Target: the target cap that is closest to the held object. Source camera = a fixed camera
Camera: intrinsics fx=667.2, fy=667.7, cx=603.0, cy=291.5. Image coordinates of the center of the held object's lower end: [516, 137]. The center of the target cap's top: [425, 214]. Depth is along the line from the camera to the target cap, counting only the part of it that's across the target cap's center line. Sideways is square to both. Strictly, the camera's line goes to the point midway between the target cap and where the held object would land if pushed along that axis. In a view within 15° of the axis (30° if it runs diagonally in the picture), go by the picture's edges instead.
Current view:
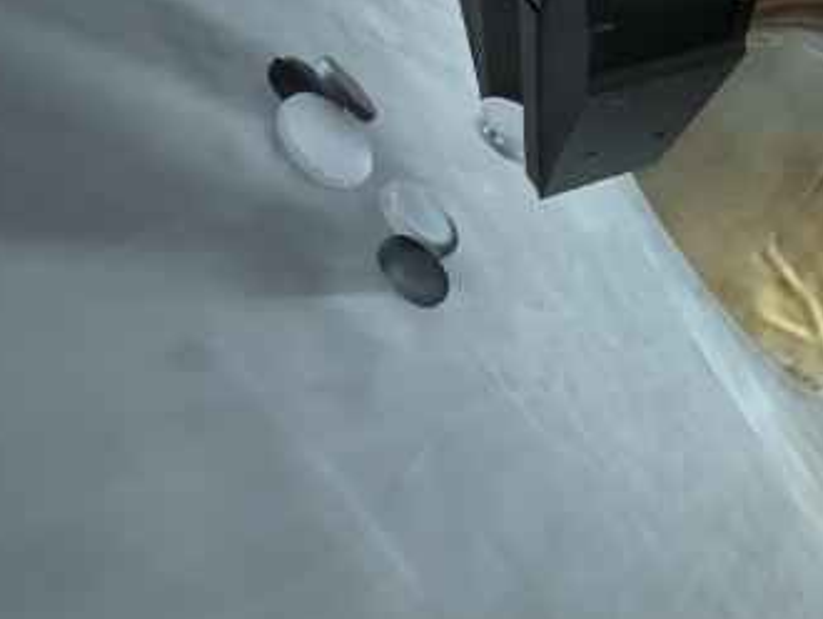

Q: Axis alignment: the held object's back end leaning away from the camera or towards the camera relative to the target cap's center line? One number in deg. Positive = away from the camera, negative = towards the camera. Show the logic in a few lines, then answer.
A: If it were straight, the held object would be seen about 73° from end-on
It's seen about 64° from end-on
Its back end leans 73 - 64 = 9° towards the camera, so its leading end points away from the camera
Final answer: -9
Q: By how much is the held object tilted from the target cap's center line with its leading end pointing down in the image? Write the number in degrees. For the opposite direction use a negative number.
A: 15
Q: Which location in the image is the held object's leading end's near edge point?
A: [500, 155]
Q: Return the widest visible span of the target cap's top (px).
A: 95 px
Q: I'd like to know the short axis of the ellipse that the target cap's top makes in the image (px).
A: 42 px
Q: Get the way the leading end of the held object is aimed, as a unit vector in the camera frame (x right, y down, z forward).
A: [-0.54, 0.65, 0.54]
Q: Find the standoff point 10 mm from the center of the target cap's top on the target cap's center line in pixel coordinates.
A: [458, 185]
